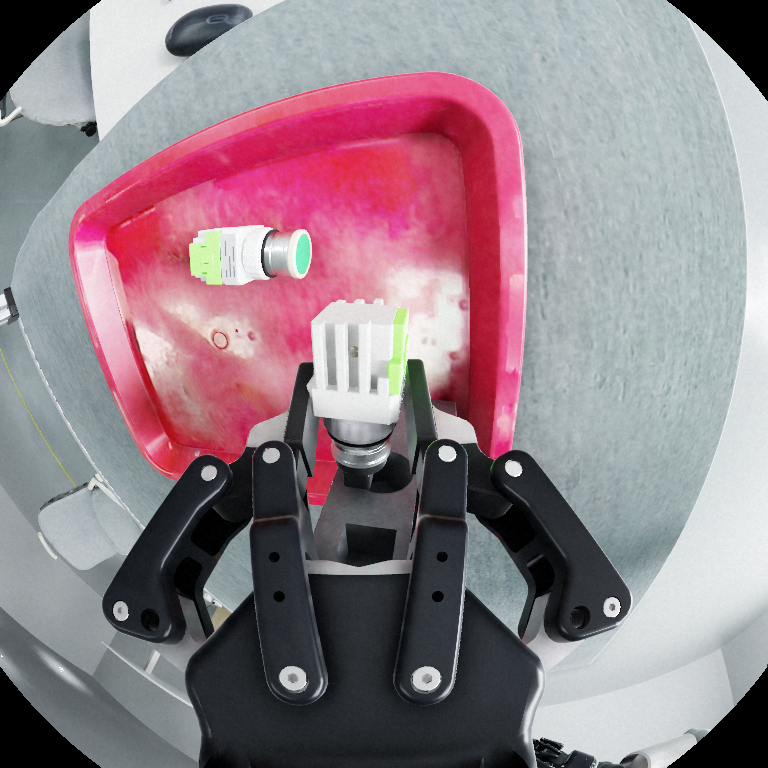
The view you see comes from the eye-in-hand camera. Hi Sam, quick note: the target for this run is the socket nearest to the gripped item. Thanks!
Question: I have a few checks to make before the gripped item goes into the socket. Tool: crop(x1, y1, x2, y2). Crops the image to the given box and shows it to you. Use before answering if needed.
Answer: crop(230, 250, 530, 550)
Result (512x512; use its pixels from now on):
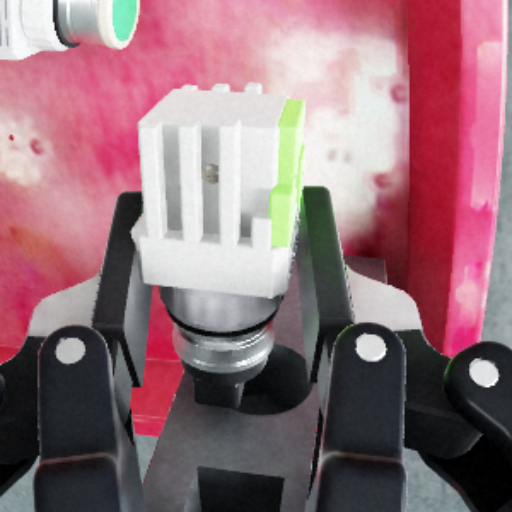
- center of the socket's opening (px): (260, 376)
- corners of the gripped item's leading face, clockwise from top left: (211, 349), (252, 354), (238, 412), (193, 405)
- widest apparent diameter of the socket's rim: 107 px
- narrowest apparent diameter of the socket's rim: 73 px
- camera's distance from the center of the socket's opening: 14.9 cm
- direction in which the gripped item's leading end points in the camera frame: [-0.03, 0.87, 0.50]
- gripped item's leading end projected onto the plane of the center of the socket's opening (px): (224, 385)
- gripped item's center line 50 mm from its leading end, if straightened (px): (220, 202)
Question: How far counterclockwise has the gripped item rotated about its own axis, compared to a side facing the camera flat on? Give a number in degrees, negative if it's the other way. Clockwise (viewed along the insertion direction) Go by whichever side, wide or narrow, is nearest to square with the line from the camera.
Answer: -12
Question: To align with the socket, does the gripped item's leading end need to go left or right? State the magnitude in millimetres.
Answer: right, 9.5 mm
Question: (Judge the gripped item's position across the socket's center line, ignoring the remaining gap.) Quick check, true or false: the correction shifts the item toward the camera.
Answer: False
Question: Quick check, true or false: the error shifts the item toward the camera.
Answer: True
